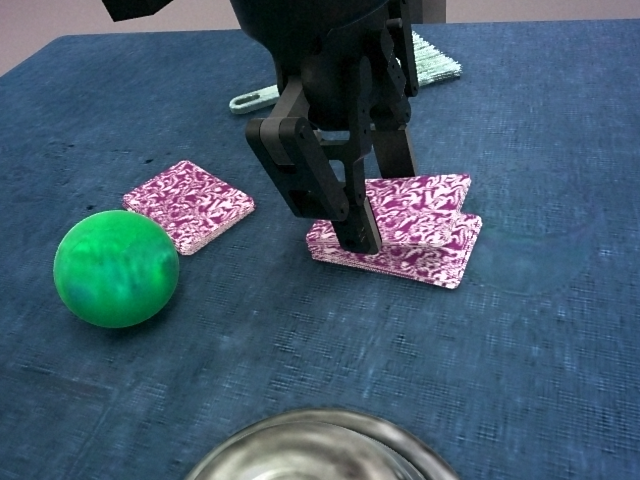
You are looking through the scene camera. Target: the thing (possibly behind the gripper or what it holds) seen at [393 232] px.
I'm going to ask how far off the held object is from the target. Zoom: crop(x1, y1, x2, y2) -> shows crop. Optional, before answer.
crop(250, 100, 540, 390)
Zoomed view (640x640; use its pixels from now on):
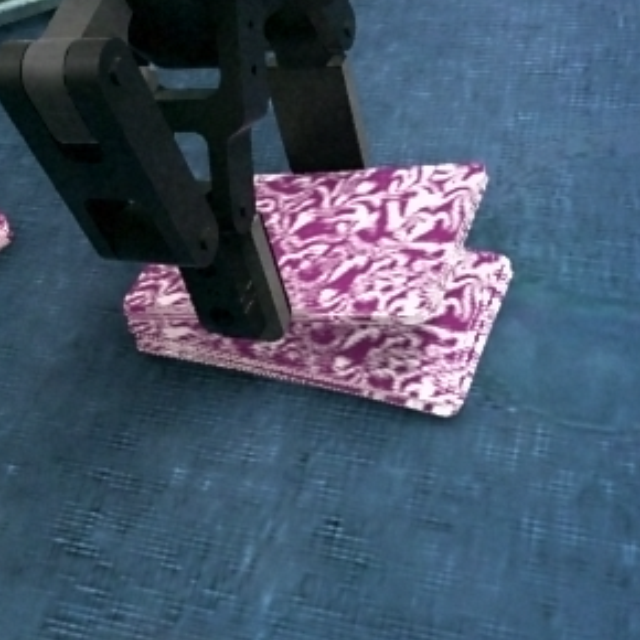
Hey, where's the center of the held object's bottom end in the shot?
(304, 250)
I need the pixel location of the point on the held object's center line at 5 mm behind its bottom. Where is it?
(298, 235)
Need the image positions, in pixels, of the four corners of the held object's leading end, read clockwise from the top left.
(206, 192), (491, 173), (433, 326), (125, 323)
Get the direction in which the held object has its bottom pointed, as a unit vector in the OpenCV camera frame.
[0.38, 0.73, 0.56]
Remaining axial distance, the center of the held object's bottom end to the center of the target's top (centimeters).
1.1 cm
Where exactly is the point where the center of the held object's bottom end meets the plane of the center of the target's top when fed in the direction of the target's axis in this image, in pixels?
(307, 280)
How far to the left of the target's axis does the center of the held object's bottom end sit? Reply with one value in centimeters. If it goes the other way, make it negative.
0.2
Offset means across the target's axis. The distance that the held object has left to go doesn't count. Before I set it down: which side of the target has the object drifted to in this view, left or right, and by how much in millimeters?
Left, 2 millimeters
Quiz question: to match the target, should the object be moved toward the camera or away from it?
Toward it
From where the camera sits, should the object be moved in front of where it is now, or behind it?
in front
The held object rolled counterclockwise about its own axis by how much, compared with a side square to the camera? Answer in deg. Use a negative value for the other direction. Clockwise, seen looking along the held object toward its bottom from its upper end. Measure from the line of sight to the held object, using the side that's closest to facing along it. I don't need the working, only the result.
-33
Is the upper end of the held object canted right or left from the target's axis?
left
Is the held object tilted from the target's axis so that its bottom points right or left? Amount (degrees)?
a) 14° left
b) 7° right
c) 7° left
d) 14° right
d
